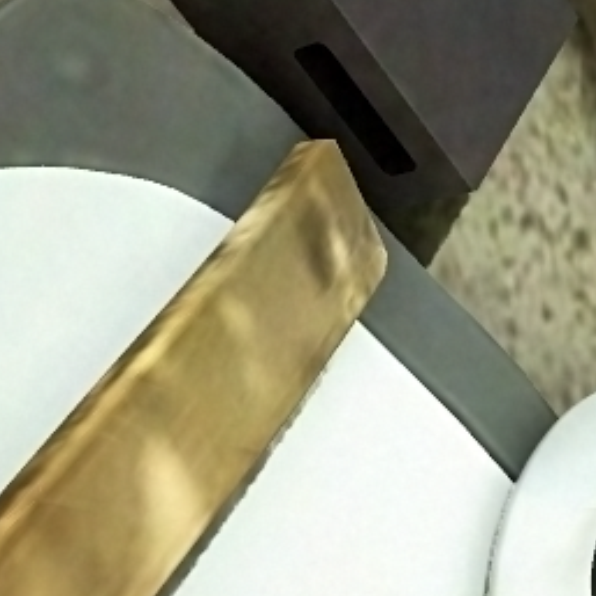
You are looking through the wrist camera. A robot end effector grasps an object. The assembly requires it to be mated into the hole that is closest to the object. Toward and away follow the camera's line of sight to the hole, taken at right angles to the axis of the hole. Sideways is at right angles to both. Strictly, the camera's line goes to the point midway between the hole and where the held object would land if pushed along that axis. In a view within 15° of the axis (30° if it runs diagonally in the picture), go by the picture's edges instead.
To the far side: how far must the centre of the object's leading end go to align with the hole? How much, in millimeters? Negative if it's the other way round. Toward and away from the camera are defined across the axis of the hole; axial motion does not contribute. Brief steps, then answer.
Leading end at (349, 200), hole at (356, 111)
Gap along the axis ≈ 11.5 mm
Pushed straight in, it lands at (380, 152)
Its miss has a component of 19.5 px to the far side
Scale that way ≈ 3.93 px/mm
Offset = 19.5 / 3.93 = 5.0 mm
So: -5.0
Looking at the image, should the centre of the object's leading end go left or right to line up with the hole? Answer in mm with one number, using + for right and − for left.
-6.8
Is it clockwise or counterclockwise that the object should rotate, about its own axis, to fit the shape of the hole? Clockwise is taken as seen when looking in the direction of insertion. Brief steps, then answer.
Across its leading end, its midline runs from (320, 137) to (376, 260)
Matched to the hole, that would run from (312, 140) to (384, 258)
So it's rolled about 8° clockwise
So: Counterclockwise
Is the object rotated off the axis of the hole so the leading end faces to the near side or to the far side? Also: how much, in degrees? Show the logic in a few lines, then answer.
If it were straight, the object would be seen about 54° from end-on
It's seen about 34° from end-on
Its back end leans 54 - 34 = 20° to the near side, so its leading end points to the far side
So: Far side, 20°
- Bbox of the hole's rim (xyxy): [289, 40, 420, 177]
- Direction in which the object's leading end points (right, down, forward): [0.24, -0.54, 0.81]
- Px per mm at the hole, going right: 6.5
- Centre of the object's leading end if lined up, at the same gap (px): (323, 159)
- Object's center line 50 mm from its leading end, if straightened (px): (189, 444)
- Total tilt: 20°
